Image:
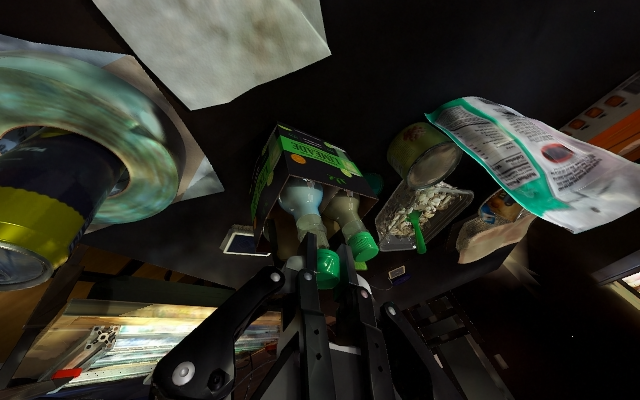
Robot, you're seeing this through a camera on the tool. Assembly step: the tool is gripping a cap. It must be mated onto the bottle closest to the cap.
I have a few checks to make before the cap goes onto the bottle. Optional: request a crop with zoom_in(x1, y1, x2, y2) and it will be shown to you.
zoom_in(250, 220, 350, 320)
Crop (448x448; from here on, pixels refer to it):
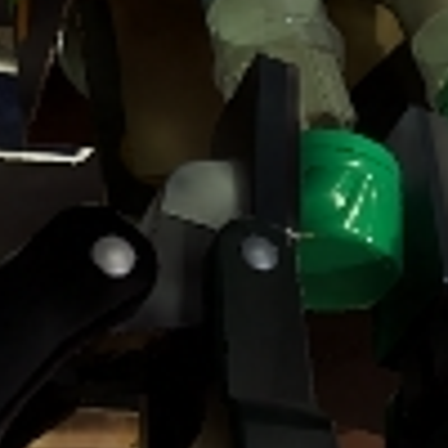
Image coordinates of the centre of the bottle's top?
[303, 140]
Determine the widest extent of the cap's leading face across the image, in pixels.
146
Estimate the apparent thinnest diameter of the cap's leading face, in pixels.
84
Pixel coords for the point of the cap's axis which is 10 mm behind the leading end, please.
[323, 225]
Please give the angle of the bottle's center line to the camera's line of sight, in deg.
61
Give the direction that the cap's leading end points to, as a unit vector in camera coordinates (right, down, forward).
[0.06, -0.64, 0.76]
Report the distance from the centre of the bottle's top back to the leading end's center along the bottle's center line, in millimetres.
9.3
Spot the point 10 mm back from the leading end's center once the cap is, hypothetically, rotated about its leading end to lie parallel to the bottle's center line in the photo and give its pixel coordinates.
[343, 226]
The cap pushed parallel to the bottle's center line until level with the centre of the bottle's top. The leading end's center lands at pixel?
[311, 126]
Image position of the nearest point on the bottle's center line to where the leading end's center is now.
[317, 186]
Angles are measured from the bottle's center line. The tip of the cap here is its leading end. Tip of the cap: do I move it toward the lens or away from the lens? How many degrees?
Toward the lens, 9°
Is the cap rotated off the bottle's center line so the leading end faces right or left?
Right
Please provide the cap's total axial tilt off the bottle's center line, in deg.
20
